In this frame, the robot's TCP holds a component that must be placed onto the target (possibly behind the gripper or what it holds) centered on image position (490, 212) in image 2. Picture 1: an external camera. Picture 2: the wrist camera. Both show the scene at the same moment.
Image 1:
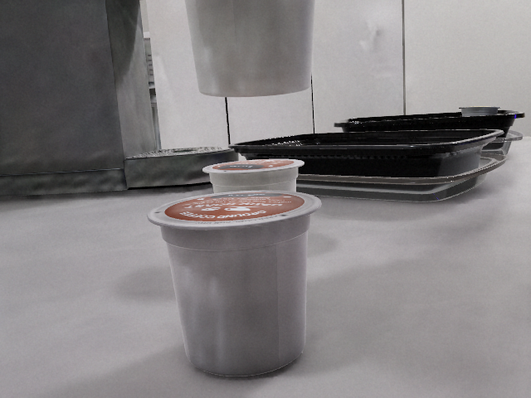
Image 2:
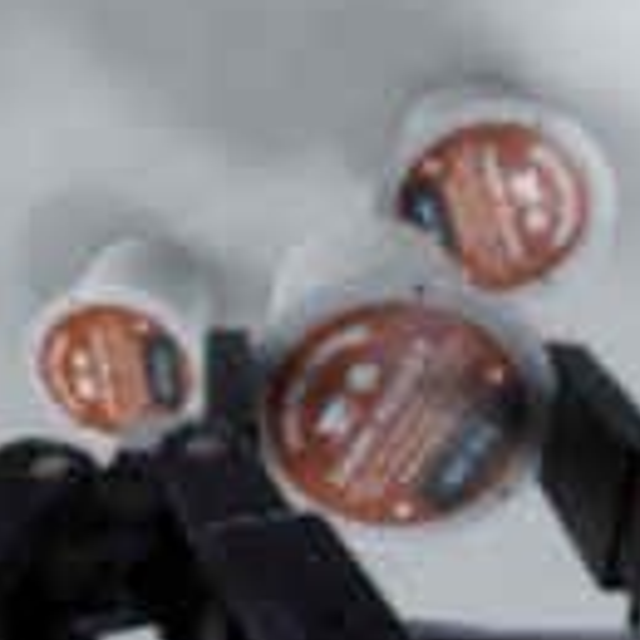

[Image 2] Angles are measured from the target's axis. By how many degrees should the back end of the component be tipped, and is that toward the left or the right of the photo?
7°, toward the left.
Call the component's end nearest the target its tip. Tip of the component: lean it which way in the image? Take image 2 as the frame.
Right
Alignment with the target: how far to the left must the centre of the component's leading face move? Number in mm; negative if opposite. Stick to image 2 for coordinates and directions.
-26.3
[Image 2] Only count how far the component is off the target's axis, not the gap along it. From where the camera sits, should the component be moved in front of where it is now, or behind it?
in front
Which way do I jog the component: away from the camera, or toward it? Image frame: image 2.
toward
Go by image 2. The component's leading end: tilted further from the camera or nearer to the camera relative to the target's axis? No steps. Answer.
Further
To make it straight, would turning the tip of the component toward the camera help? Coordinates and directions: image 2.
Yes
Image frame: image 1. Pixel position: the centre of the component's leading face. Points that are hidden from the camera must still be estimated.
(255, 90)
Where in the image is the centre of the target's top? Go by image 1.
(234, 202)
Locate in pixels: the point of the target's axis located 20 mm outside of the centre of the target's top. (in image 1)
(229, 133)
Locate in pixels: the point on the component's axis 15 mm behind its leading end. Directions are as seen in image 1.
(252, 42)
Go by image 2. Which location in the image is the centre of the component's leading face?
(366, 303)
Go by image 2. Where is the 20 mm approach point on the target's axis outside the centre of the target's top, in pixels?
(499, 252)
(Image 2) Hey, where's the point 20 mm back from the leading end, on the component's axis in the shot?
(377, 348)
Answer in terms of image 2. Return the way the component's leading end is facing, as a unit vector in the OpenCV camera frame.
[0.10, -0.36, 0.93]
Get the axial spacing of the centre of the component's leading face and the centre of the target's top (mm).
32.6 mm
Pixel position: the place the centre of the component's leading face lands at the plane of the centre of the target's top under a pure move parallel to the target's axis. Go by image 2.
(369, 233)
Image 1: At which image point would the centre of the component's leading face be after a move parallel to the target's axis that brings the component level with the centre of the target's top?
(261, 186)
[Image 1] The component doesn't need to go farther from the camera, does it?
No, it doesn't.
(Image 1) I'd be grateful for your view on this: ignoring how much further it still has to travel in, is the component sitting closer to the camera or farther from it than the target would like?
farther
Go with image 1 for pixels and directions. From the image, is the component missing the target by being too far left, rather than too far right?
No
